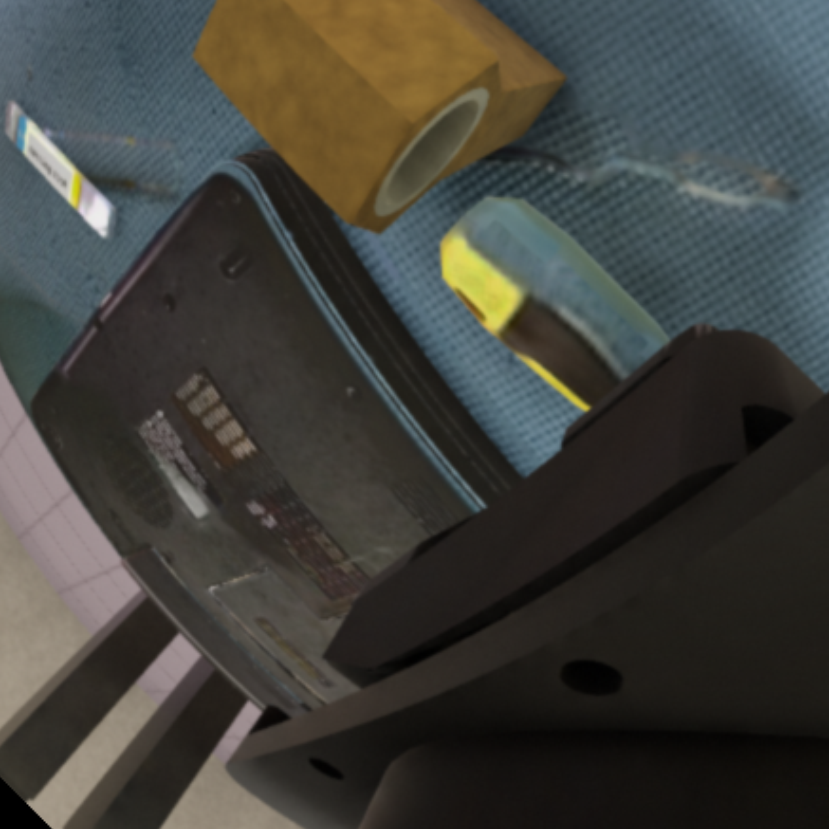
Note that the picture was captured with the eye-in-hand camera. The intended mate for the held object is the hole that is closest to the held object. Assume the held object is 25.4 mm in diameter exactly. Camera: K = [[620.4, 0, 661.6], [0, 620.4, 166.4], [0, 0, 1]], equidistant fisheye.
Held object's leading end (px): [461, 217]
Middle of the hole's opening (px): [433, 153]
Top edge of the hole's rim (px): [479, 101]
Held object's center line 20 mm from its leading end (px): [533, 288]
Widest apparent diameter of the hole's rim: 137 px
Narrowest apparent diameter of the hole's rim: 35 px
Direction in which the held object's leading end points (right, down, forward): [-0.72, -0.69, -0.04]
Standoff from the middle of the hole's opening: 11.7 mm
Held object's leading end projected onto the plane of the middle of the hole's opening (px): [418, 179]
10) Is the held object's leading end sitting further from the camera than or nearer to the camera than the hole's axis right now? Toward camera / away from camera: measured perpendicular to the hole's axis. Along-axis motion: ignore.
Further
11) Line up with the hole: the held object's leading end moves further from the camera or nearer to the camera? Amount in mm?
Nearer, 5.2 mm
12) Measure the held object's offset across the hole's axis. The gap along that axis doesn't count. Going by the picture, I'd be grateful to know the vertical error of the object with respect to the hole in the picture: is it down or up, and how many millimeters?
Down, 5.8 mm
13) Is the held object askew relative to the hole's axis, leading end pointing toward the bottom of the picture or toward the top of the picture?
Up
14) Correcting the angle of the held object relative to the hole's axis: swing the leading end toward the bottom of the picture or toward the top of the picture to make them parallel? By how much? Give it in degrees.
Down, 4°
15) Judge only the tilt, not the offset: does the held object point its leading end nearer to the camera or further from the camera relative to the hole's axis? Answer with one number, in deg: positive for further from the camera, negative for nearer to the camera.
-1
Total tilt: 4°
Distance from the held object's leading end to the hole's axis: 7.8 mm
